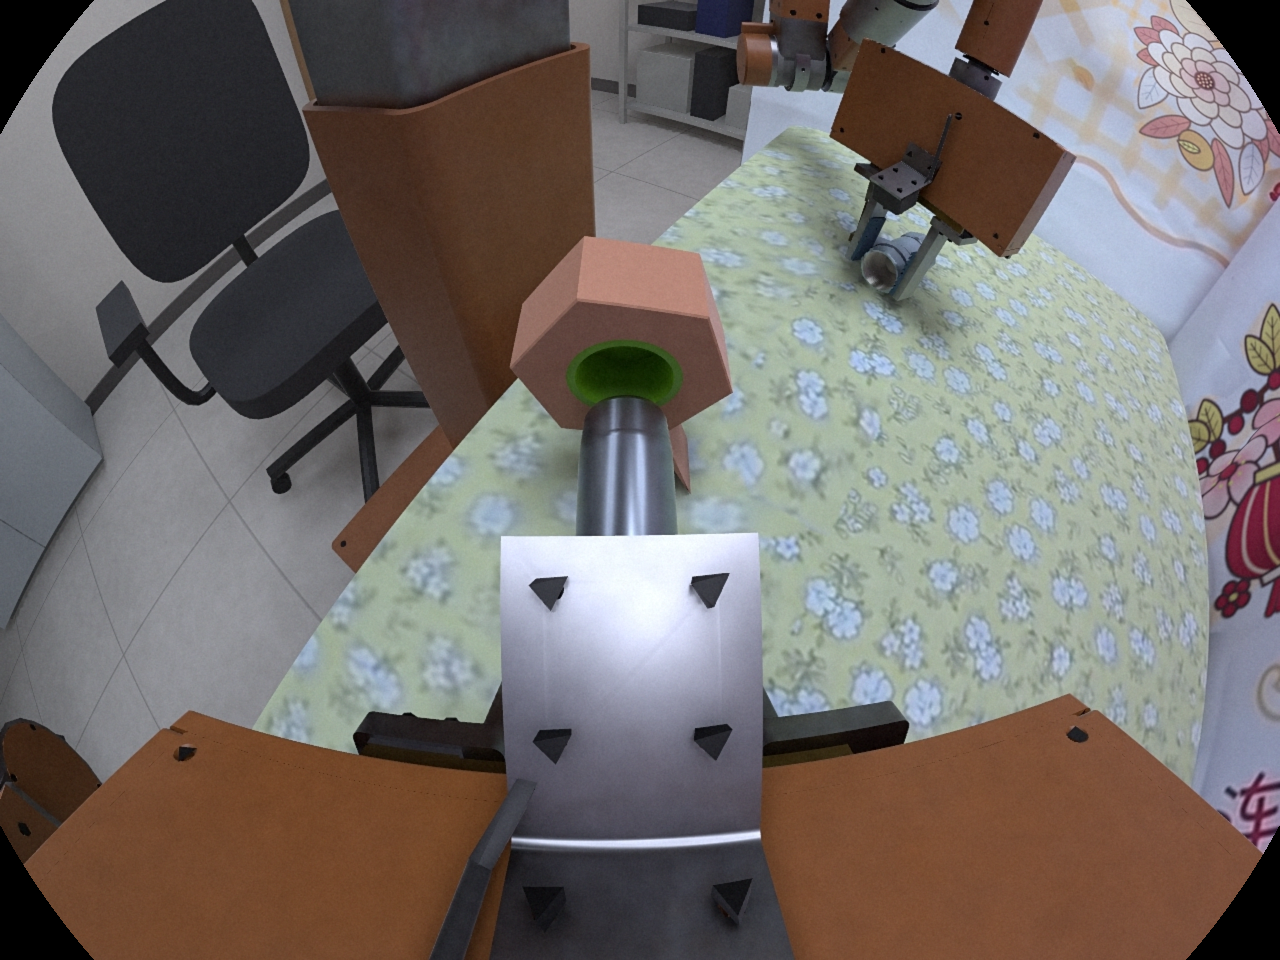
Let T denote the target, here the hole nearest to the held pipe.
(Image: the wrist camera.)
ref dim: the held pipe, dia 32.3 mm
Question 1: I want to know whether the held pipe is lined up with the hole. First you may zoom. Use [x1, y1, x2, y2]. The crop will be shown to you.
[440, 330, 720, 610]
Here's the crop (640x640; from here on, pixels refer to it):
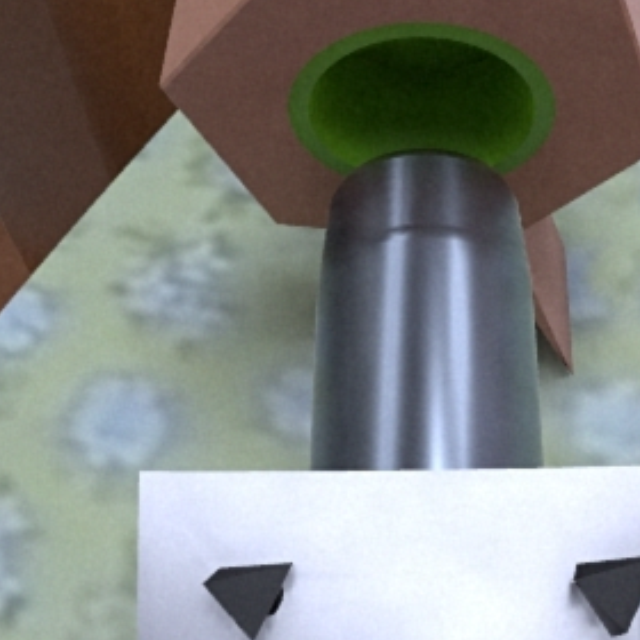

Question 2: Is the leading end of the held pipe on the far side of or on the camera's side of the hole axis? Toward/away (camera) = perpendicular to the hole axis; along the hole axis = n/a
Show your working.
Leading end at (423, 204), hole at (421, 114)
Gap along the axis ≈ 13.1 mm
Pushed straight in, it lands at (424, 139)
Its miss has a component of 25.3 px away from the camera
Scale that way ≈ 3.83 px/mm
Offset = 25.3 / 3.83 = 6.6 mm
=> far side

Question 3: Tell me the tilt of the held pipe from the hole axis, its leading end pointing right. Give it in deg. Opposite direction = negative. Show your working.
Leading end at (423, 204)
30 mm back along its center line: (425, 371)
If it were straight, that would be at (422, 374)
The difference has a component of 3.2 px right
At about 6.89 px/mm, that's 3.2 / 6.89 = 0.5 mm
Its rear end leans asin(0.5 / 30) = 1° that way, so its leading end points left
=> -1

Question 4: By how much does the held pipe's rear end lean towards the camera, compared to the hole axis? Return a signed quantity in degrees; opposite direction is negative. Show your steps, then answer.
If it were straight, the held pipe would be seen about 55° from end-on
It's seen about 53° from end-on
Its rear end leans 55 - 53 = 2° towards the camera, so its leading end points away from the camera
=> 2

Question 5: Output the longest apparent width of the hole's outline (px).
227 px

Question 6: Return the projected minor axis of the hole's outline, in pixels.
143 px

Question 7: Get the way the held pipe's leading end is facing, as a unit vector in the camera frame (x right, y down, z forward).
[-0.02, -0.87, 0.50]
